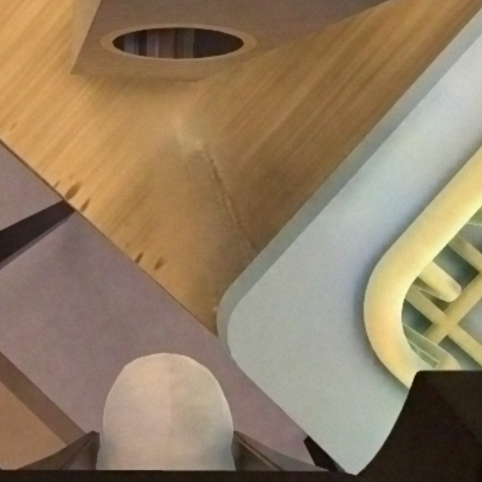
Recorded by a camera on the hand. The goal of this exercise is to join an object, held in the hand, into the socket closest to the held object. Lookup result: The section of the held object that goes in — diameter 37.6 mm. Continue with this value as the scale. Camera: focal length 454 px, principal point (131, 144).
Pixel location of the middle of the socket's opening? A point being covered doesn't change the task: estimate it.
(177, 45)
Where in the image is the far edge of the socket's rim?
(176, 58)
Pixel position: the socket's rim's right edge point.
(243, 45)
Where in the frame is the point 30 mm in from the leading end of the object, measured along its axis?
(166, 461)
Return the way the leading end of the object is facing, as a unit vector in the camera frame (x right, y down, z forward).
[0.03, -1.00, 0.00]
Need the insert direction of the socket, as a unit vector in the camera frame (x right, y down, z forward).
[0.03, -1.00, 0.02]
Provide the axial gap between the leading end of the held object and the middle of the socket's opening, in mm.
93.2 mm
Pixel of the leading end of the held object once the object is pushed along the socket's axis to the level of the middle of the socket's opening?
(178, 42)
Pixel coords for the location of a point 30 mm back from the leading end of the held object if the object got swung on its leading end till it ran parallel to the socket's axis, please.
(166, 462)
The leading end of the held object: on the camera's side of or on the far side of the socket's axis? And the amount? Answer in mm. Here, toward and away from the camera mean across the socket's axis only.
camera's side, 3.5 mm
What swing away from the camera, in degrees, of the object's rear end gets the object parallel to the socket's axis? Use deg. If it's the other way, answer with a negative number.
-1
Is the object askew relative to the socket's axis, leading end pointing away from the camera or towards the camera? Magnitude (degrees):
towards, 1°
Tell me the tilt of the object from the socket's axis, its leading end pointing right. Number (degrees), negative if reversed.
0
